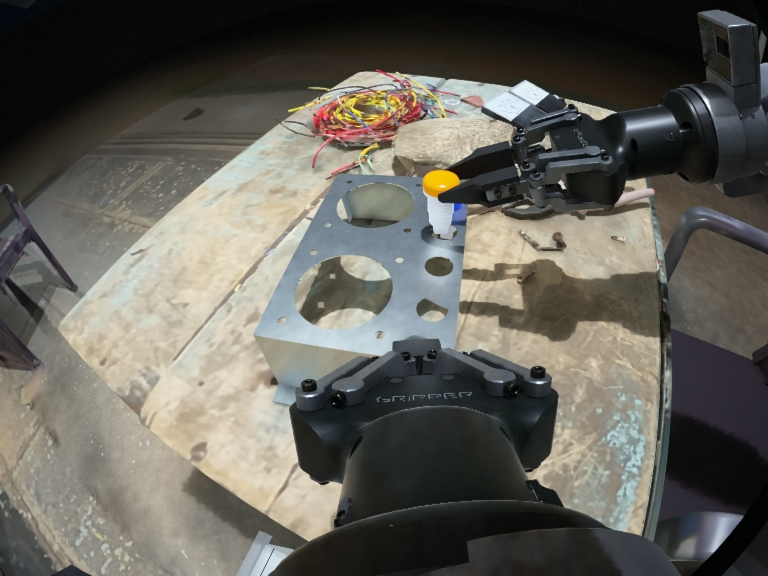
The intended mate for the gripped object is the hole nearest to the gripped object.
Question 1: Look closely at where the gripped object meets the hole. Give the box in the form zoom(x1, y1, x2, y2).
zoom(390, 170, 490, 270)
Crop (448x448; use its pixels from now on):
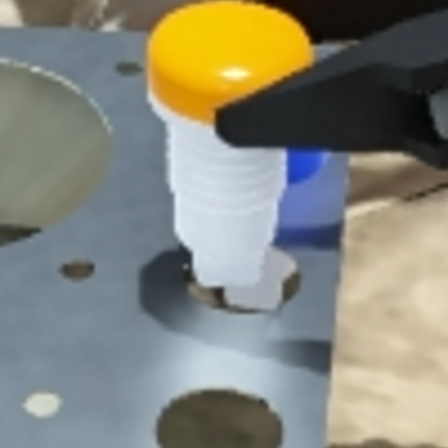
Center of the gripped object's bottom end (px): (224, 265)
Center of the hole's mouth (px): (242, 275)
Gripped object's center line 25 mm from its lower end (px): (227, 154)
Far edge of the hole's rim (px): (243, 238)
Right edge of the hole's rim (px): (301, 277)
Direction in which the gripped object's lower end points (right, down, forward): [0.08, 0.65, 0.75]
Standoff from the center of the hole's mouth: 2.9 mm
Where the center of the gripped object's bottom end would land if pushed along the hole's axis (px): (223, 277)
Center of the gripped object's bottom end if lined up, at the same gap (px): (243, 262)
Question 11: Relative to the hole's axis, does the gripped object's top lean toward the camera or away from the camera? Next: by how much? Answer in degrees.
Toward, 1°
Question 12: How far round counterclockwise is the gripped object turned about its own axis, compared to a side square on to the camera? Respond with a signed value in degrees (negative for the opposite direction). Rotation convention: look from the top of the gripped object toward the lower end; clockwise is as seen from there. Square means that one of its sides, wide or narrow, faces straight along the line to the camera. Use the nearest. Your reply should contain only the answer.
7
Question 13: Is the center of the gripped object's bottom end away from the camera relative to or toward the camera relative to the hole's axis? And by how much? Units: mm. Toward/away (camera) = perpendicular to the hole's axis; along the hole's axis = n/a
Toward, 1.0 mm
